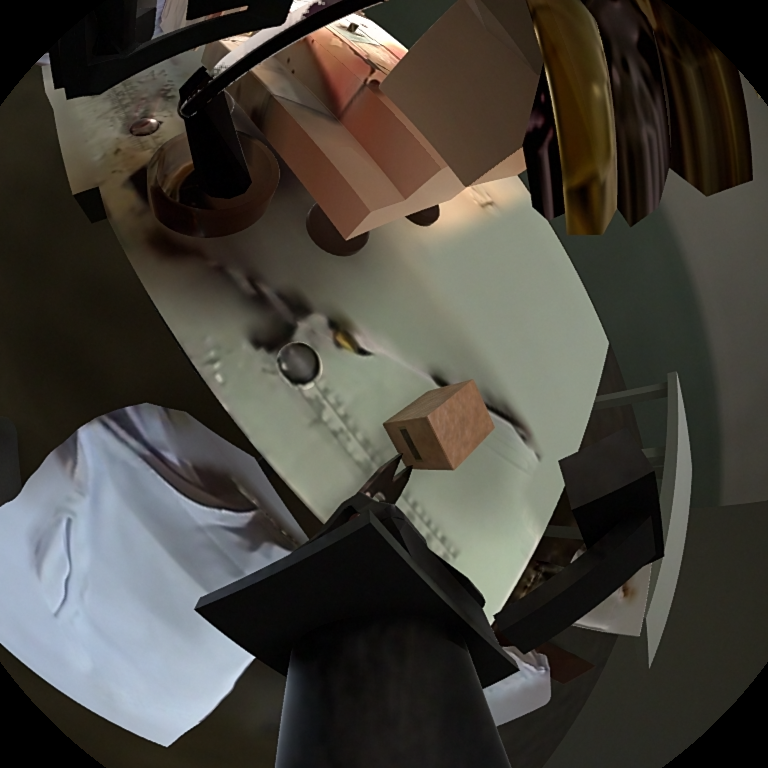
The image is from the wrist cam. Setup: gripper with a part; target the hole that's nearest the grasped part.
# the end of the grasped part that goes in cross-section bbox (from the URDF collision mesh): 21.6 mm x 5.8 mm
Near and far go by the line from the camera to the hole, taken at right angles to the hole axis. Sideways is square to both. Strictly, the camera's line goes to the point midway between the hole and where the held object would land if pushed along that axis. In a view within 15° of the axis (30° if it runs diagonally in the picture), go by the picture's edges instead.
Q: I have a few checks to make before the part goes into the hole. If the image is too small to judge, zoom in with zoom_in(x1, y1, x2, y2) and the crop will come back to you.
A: zoom_in(330, 380, 450, 500)
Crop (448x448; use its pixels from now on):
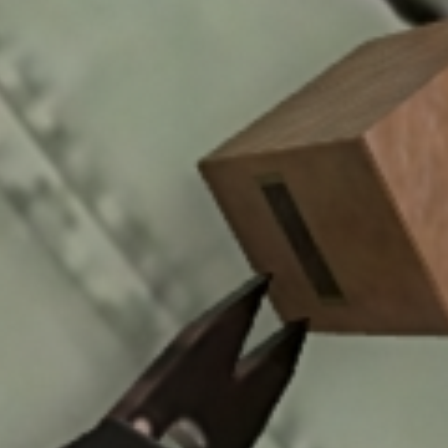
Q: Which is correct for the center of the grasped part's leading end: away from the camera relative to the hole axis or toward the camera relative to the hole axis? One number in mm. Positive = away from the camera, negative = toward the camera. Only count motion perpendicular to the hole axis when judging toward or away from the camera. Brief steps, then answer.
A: Leading end at (283, 296), hole at (301, 241)
Gap along the axis ≈ 2.8 mm
Pushed straight in, it lands at (294, 287)
Its miss has a component of 35.6 px away from the camera
Scale that way ≈ 3.02 px/mm
Offset = 35.6 / 3.02 = 11.8 mm
Final answer: 11.8
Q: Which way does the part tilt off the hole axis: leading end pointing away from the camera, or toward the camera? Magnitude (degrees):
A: away, 3 degrees
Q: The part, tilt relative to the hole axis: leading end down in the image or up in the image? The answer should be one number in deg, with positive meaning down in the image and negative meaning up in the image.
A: -12
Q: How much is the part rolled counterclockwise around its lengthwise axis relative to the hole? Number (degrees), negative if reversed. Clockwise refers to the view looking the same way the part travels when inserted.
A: 3
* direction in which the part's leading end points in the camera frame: [0.54, -0.55, 0.64]
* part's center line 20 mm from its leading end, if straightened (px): (202, 363)
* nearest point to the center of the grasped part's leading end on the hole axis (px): (290, 250)
